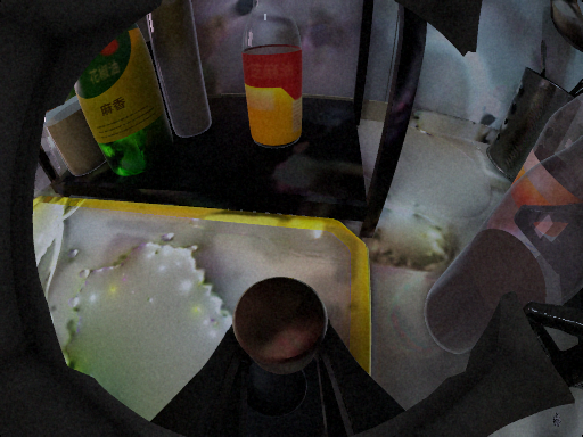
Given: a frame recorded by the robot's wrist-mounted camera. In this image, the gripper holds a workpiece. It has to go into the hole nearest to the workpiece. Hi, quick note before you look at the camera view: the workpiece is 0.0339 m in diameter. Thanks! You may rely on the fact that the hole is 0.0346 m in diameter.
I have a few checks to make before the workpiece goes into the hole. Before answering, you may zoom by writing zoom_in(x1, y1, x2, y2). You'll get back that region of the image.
zoom_in(180, 177, 440, 437)
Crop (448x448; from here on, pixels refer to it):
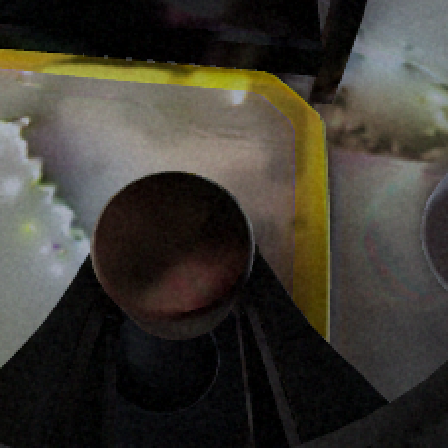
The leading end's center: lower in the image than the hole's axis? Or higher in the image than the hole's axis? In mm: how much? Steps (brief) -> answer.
Leading end at (177, 282), hole at (158, 357)
Gap along the axis ≈ 7.4 mm
Pushed straight in, it lands at (178, 287)
Its miss has a component of 70.9 px toward the top of the picture
Scale that way ≈ 3.25 px/mm
Offset = 70.9 / 3.25 = 21.8 mm
Final answer: Higher, 21.8 mm
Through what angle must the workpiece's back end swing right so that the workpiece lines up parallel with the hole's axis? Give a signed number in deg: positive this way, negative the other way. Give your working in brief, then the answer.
Leading end at (177, 282)
30 mm back along its center line: (173, 252)
If it were straight, that would be at (171, 252)
The difference has a component of 1.8 px right
At about 4.57 px/mm, that's 1.8 / 4.57 = 0.4 mm
Its back end leans asin(0.4 / 30) = 1° that way, so its leading end points left
Final answer: -1
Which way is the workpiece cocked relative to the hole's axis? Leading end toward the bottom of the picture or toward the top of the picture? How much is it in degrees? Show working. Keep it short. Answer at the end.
Leading end at (177, 282)
30 mm back along its center line: (173, 252)
If it were straight, that would be at (171, 252)
The difference has a component of 0.0 px toward the bottom of the picture
At about 4.25 px/mm, that's 0.0 / 4.25 = 0.0 mm
Its back end leans asin(0.0 / 30) = 0° that way
Final answer: 0°
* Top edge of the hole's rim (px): (159, 301)
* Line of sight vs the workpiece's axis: 13°
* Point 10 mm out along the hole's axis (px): (154, 356)
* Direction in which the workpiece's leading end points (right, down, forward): [0.00, 0.66, 0.75]
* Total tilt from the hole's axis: 1°
